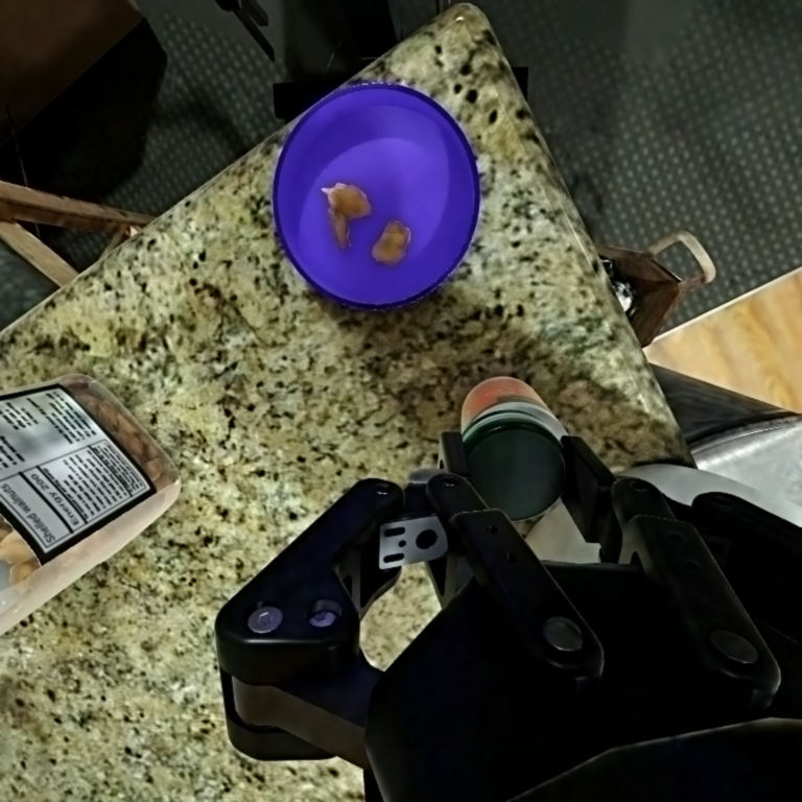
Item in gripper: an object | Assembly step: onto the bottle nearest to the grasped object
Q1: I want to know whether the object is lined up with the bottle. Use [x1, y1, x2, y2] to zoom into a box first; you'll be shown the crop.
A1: [430, 290, 690, 550]
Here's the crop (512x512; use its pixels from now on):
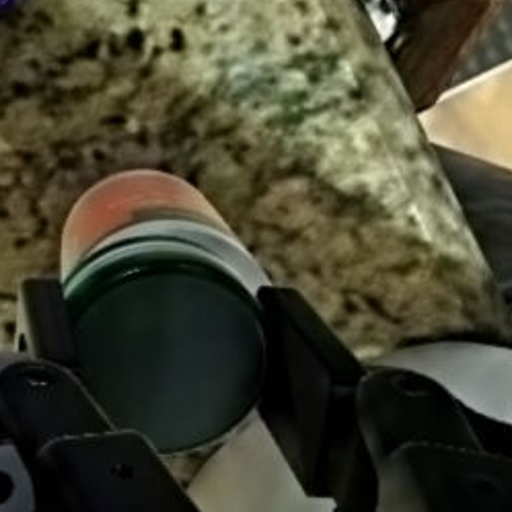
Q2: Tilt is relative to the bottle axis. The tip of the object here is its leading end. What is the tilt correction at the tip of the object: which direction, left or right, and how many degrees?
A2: Right, 2.6°
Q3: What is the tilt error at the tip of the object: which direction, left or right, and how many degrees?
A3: Left, 2.6°
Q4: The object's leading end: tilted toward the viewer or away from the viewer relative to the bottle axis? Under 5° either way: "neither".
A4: toward
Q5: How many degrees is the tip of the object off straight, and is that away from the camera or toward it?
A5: 7.4°, toward the camera
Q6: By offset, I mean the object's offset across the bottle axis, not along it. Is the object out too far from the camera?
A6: No
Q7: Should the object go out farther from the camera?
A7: Yes
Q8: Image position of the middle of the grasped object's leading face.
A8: (149, 330)
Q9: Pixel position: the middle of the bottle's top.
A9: (183, 369)
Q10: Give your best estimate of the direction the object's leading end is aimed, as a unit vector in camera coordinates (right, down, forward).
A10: [0.04, -0.33, 0.94]
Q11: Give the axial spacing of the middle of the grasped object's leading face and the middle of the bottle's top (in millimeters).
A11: 14
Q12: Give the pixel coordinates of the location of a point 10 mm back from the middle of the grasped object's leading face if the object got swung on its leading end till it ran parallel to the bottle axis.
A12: (154, 349)
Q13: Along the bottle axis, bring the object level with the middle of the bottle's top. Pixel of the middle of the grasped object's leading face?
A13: (142, 307)
